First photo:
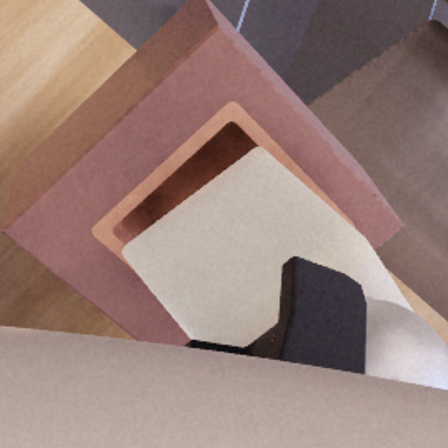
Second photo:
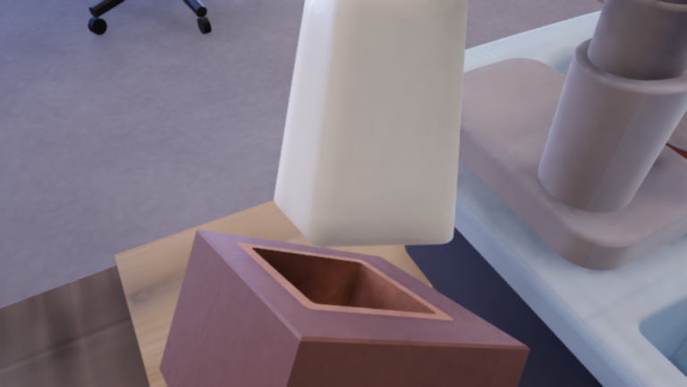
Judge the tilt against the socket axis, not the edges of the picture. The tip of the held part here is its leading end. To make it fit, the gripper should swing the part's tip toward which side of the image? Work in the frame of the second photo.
Left

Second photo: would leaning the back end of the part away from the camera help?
yes
